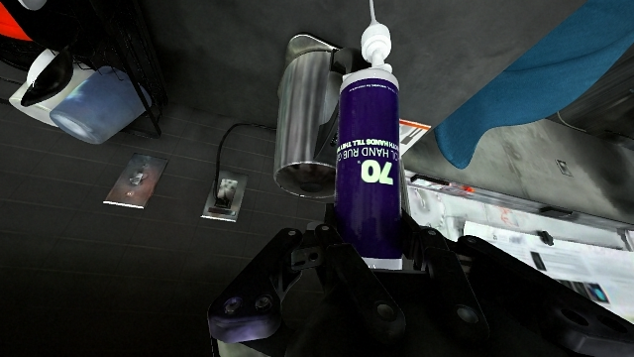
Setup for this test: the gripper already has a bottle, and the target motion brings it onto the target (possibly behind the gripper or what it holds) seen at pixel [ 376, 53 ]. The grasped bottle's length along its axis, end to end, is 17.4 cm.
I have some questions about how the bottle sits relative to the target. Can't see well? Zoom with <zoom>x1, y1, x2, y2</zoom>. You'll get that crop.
<zoom>330, 10, 480, 160</zoom>
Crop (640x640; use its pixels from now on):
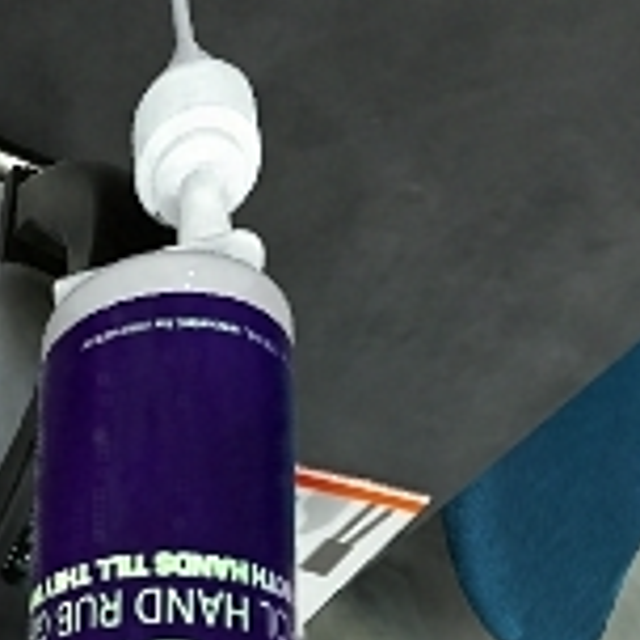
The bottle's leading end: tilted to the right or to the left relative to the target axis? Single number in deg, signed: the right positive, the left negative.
4
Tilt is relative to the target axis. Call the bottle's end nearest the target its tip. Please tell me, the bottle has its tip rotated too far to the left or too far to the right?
Too far to the right.
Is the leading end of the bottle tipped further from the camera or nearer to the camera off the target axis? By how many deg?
Nearer, 14°
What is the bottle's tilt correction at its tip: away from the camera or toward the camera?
The tip needs 14° away from the camera.
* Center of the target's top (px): (198, 187)
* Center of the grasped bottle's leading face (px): (163, 328)
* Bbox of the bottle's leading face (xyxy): [50, 242, 282, 395]
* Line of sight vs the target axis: 32°
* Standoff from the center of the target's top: 0.044 m
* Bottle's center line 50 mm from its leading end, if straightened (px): (176, 525)
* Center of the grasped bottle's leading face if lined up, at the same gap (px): (213, 322)
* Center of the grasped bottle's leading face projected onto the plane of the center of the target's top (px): (154, 193)
